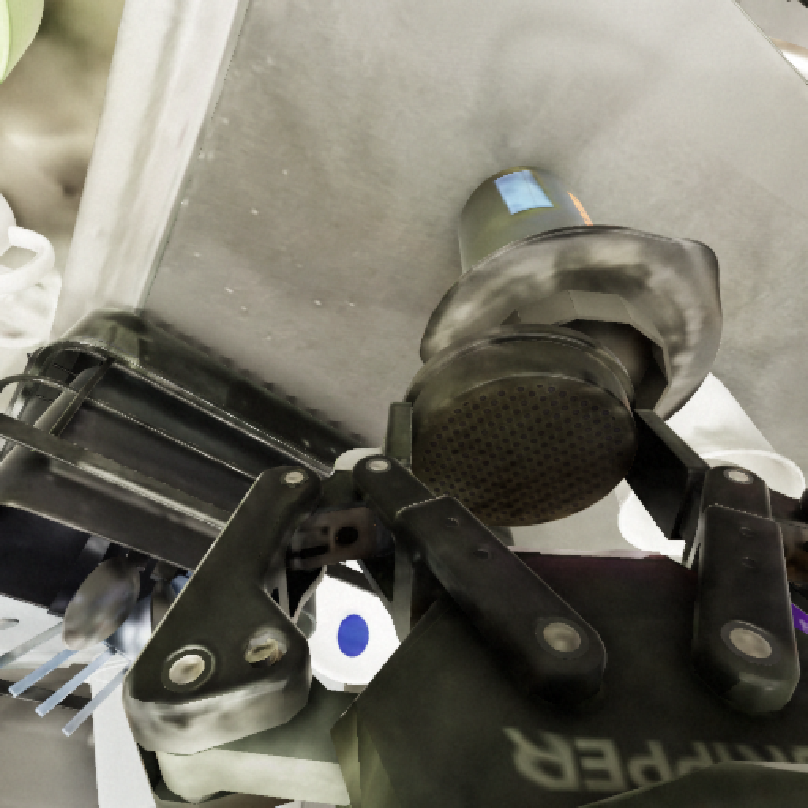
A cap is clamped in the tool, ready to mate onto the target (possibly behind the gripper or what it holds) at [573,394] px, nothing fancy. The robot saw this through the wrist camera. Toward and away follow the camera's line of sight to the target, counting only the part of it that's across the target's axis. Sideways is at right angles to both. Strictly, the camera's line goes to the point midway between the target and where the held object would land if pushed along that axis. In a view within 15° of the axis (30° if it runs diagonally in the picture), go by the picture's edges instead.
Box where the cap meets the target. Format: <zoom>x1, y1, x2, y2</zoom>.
<zoom>230, 190, 700, 660</zoom>
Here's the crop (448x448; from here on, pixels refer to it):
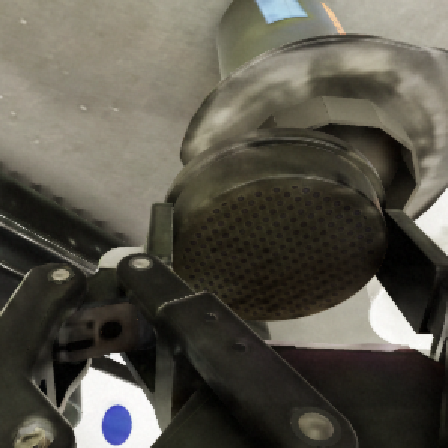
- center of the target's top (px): [326, 195]
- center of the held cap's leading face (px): [269, 218]
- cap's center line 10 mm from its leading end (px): [273, 240]
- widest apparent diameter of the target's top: 187 px
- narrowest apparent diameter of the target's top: 128 px
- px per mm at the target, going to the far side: 2.0
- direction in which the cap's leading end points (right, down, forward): [0.02, -0.67, 0.74]
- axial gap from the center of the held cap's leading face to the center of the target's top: 10.2 mm
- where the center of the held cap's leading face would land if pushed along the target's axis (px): [266, 199]
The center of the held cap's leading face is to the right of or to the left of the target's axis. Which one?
left
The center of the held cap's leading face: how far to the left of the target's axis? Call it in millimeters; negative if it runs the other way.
20.7
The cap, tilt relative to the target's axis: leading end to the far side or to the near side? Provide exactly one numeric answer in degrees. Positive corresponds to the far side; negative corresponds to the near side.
0
